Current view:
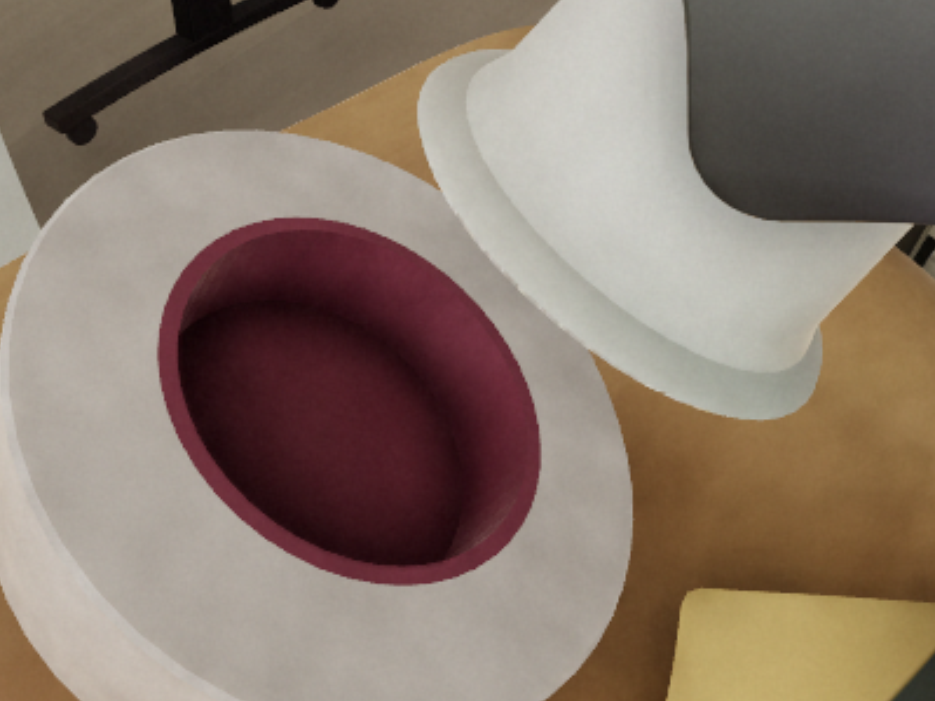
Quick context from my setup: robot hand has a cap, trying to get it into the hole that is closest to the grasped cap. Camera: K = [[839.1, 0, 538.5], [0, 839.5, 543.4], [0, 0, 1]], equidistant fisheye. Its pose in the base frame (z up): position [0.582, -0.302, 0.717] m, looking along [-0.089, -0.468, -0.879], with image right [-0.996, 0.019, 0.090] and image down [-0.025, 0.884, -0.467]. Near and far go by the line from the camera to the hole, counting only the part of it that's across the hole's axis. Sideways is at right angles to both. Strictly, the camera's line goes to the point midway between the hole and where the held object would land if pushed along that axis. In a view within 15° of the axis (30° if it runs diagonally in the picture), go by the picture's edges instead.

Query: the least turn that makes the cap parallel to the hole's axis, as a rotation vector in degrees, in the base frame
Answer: [-3, -4, -2]

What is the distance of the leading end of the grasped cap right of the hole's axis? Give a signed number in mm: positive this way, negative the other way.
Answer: 6.5

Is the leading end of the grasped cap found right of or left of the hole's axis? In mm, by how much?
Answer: right, 6.5 mm

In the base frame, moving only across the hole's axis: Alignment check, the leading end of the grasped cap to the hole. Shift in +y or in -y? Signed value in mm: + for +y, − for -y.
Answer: -1.9

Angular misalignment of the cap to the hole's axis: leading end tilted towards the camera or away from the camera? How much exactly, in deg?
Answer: towards, 0.7°

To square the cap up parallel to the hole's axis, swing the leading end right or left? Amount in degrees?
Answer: left, 5.1°

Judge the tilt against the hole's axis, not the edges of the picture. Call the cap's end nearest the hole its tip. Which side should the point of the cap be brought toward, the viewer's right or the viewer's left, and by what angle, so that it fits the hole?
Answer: The viewer's left, 5.1°

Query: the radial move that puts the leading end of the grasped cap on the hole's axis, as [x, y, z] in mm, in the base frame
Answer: [5.4, -1.9, 3.4]
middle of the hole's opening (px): (367, 381)
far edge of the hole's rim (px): (457, 296)
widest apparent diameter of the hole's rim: 389 px
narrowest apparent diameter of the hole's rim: 289 px
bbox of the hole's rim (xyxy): [178, 230, 526, 564]
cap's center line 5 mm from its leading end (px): (677, 175)
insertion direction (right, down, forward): [-0.60, 0.38, 0.70]
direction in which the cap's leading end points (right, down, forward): [-0.54, 0.44, 0.71]
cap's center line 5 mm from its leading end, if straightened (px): (681, 179)
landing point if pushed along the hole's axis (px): (420, 417)
